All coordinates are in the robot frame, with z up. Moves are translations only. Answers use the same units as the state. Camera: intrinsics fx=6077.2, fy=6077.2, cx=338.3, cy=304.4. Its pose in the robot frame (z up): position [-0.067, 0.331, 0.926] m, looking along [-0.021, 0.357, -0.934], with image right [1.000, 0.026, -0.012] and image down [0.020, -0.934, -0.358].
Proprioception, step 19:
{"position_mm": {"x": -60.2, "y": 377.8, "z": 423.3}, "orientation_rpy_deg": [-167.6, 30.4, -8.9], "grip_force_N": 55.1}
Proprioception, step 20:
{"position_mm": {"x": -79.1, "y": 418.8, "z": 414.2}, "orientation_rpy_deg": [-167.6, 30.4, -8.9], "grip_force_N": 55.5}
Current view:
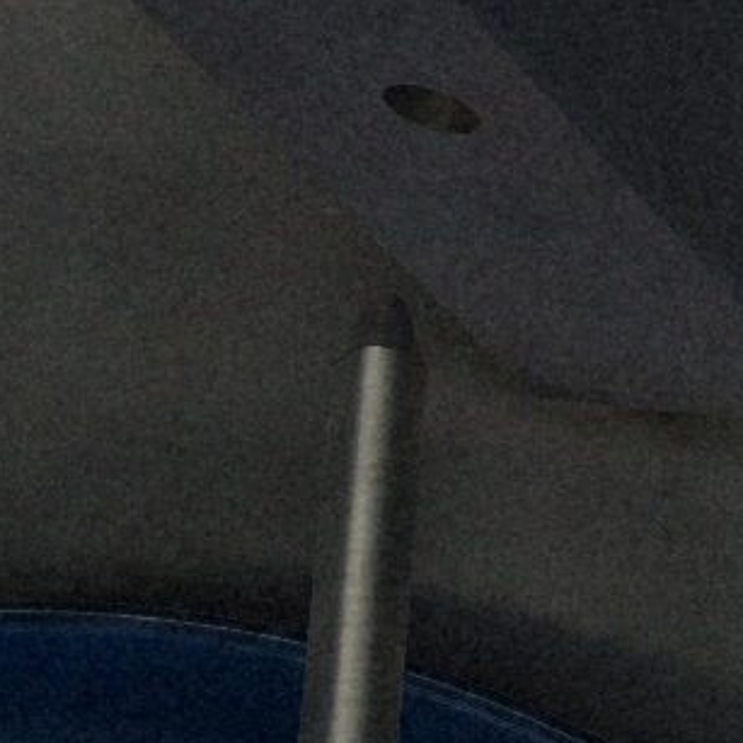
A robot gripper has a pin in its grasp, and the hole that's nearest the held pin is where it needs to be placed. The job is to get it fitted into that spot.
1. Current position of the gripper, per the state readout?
{"x": -79.1, "y": 418.8, "z": 414.2}
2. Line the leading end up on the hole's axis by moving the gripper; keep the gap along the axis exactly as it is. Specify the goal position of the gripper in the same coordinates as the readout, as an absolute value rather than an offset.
{"x": -81.0, "y": 419.4, "z": 413.4}
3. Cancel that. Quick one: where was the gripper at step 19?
{"x": -60.2, "y": 377.8, "z": 423.3}
